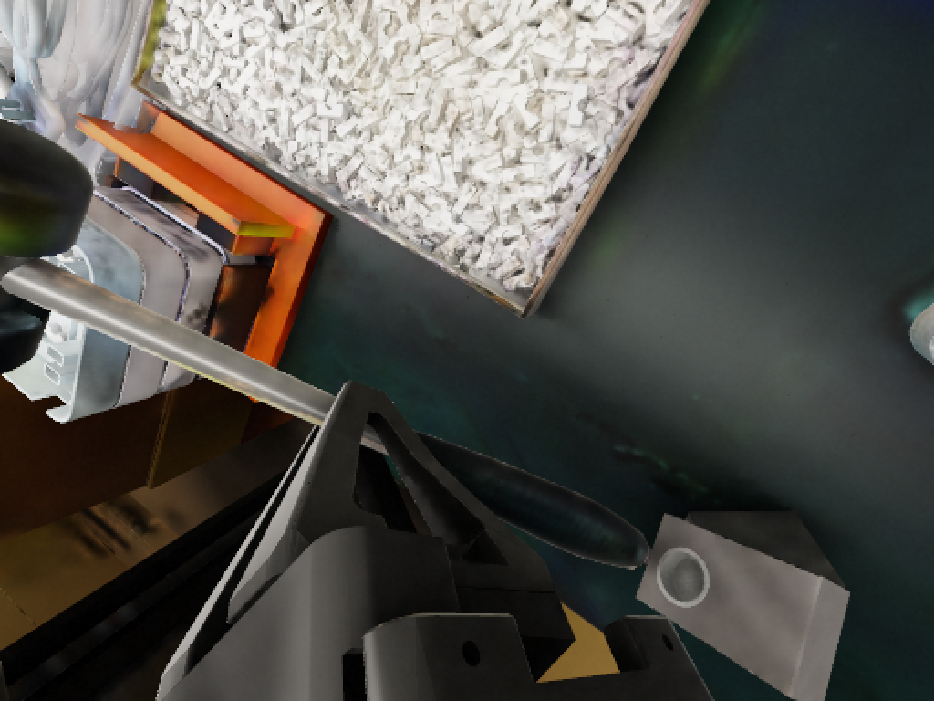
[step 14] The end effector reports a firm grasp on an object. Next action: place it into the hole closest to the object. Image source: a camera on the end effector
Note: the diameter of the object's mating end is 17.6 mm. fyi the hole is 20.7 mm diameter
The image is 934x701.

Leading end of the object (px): (643, 554)
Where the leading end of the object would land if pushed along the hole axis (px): (656, 559)
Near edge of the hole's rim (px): (704, 586)

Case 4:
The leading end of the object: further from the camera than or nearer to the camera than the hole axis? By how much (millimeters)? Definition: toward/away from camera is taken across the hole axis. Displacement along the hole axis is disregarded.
Further, 13 mm

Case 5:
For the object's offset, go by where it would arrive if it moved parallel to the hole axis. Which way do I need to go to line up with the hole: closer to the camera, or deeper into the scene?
Closer to the camera.
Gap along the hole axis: 11 mm

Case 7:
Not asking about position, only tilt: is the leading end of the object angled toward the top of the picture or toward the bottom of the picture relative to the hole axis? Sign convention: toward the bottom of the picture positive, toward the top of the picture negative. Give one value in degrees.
0
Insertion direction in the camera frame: [0.77, 0.46, 0.44]
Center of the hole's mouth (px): (681, 576)
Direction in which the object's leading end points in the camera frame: [0.77, 0.47, 0.43]
